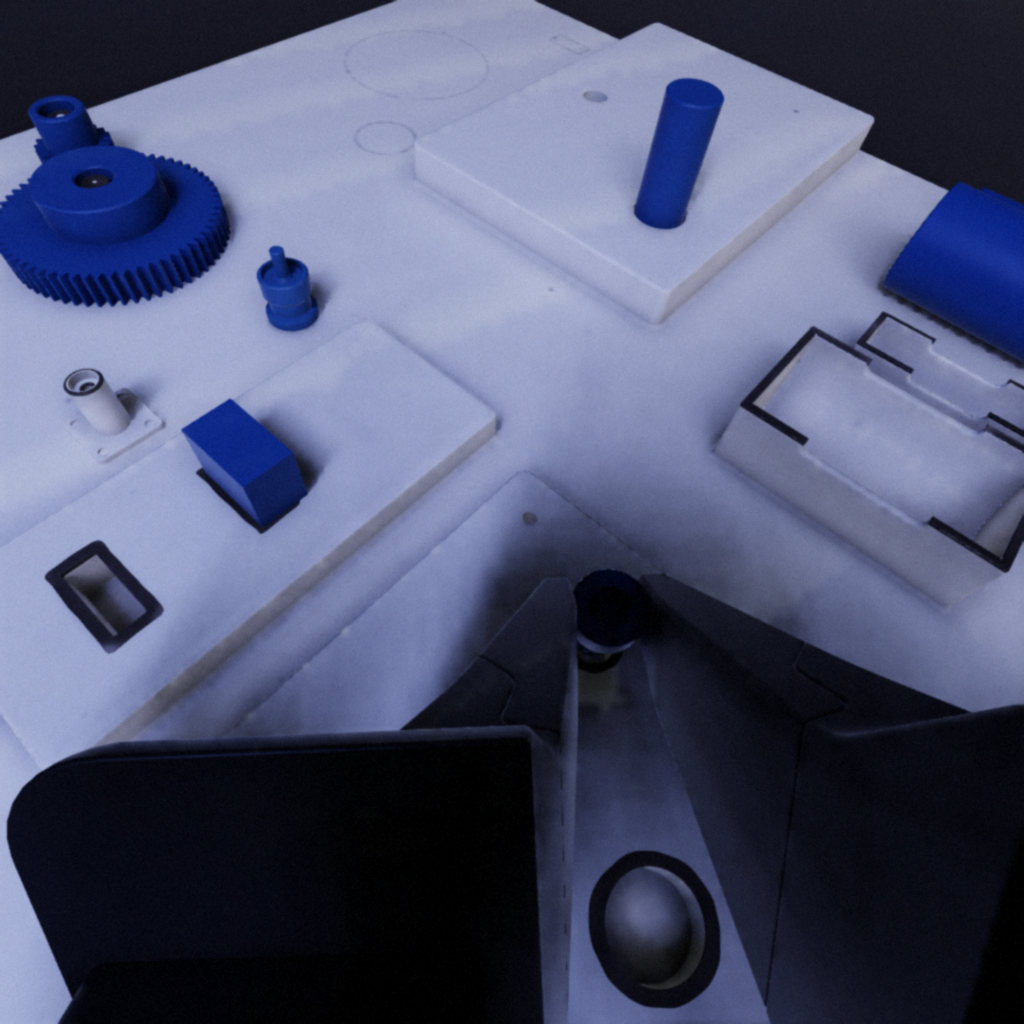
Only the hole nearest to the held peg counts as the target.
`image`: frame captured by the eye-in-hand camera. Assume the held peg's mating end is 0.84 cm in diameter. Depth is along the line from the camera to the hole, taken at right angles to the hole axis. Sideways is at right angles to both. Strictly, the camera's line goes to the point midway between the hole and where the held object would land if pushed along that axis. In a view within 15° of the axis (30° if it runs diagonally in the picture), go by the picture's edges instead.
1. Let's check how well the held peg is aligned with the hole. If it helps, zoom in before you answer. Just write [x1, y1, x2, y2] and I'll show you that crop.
[530, 550, 670, 690]
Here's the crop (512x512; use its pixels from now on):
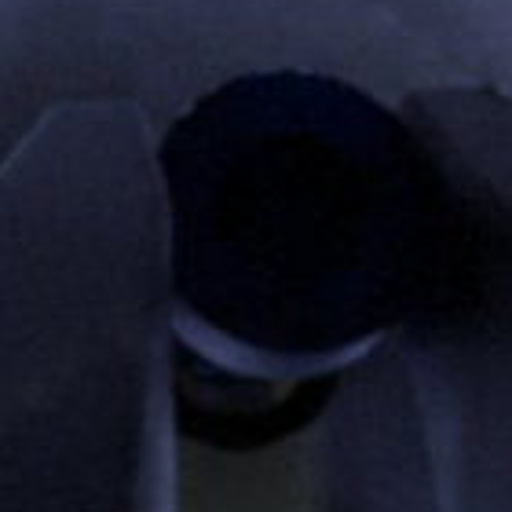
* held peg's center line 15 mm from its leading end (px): (257, 271)
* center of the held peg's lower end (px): (232, 318)
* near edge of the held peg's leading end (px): (197, 385)
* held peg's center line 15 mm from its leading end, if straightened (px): (288, 211)
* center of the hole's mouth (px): (230, 338)
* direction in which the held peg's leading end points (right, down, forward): [0.04, 0.34, 0.94]
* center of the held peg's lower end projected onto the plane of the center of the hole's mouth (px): (223, 334)
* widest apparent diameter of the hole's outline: 160 px
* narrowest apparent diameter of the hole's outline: 144 px
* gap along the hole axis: 2.6 mm
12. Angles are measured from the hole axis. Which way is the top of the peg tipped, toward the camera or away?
toward
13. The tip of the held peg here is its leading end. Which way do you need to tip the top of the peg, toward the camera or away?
away
